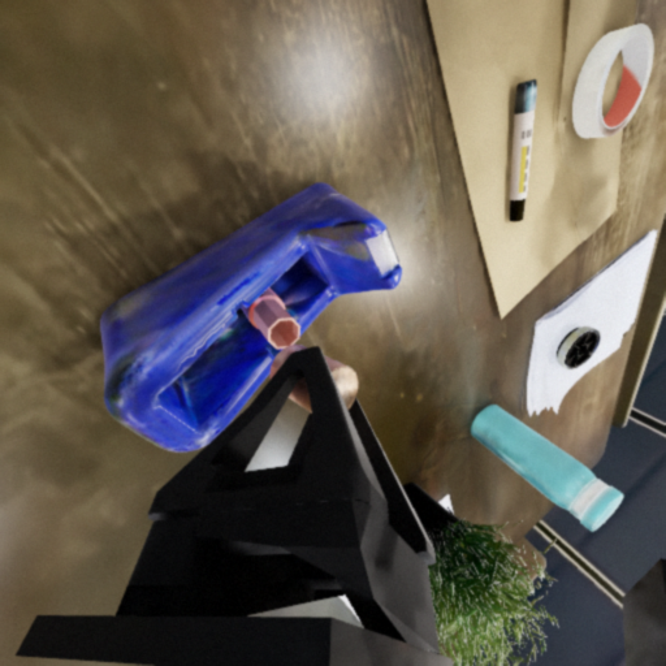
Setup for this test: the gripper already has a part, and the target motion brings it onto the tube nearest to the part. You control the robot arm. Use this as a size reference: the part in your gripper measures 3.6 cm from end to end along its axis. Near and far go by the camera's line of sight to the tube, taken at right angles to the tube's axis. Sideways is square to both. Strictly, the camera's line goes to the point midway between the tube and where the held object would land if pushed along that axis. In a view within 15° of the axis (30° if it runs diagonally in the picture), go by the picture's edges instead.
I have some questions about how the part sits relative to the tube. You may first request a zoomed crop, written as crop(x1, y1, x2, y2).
crop(210, 280, 350, 420)
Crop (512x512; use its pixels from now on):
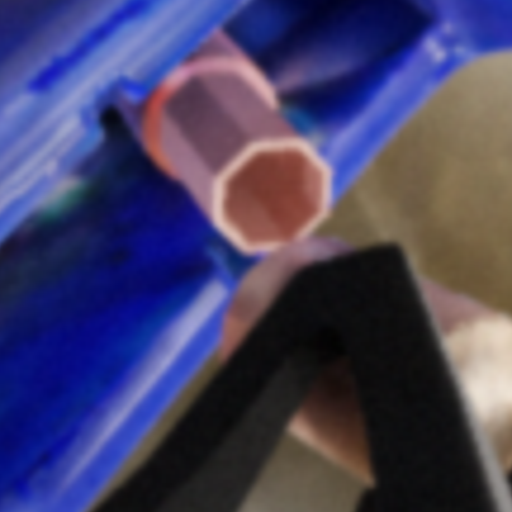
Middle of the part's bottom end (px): (297, 323)
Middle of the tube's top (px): (273, 196)
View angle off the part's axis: 41 deg
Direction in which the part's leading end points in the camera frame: [-0.67, -0.24, 0.70]
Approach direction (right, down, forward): [-0.46, -0.41, 0.79]
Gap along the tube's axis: 26 mm
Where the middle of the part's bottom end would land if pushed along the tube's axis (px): (238, 241)
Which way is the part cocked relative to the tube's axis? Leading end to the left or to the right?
Left
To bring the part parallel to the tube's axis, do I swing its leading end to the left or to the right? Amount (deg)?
Right, 16 deg
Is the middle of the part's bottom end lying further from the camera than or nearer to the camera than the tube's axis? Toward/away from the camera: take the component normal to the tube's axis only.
Further
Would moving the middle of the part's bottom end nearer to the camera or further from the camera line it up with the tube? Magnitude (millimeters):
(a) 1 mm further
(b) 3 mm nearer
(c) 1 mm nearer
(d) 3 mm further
b
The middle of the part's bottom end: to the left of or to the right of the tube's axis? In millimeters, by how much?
Left, 9 mm
